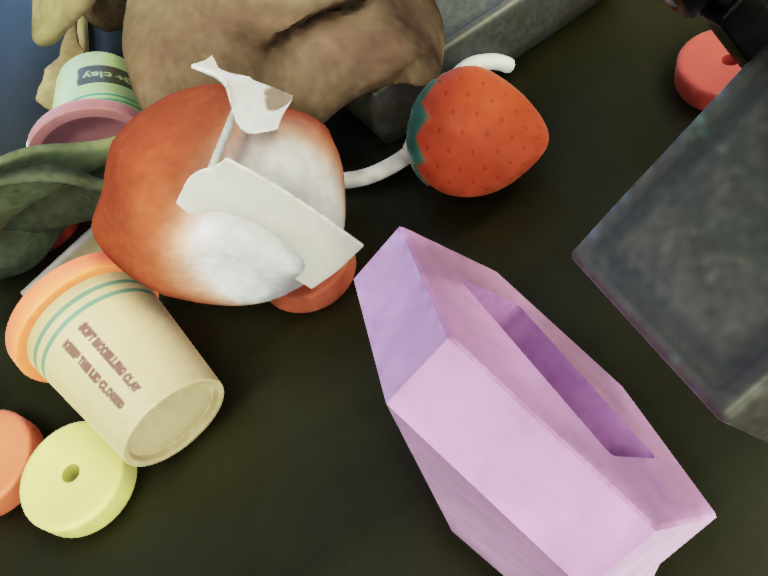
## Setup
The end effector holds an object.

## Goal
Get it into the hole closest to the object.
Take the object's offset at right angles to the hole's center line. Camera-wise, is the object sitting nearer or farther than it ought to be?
nearer
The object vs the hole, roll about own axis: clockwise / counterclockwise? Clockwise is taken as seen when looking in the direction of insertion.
clockwise
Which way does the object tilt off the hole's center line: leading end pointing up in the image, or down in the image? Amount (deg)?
down, 1°
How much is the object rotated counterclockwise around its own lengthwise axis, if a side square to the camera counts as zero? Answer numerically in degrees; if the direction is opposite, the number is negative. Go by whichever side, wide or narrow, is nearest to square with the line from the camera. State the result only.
-29
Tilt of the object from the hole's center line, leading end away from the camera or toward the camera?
away
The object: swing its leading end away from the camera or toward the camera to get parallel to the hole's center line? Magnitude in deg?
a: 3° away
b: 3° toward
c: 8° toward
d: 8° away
b
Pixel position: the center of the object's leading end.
(667, 349)
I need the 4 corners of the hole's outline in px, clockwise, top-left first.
(458, 278), (516, 302), (656, 458), (611, 455)
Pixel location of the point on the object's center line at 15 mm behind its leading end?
(722, 296)
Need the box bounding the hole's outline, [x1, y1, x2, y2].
[458, 278, 656, 458]
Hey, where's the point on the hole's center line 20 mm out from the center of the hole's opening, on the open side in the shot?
(619, 306)
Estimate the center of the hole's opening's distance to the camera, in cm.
17.7 cm
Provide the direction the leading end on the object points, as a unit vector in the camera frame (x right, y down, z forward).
[-0.60, 0.73, 0.33]
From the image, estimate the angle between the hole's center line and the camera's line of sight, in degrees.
78°
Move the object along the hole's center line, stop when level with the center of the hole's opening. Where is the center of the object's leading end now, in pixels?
(593, 418)
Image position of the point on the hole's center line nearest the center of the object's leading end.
(623, 302)
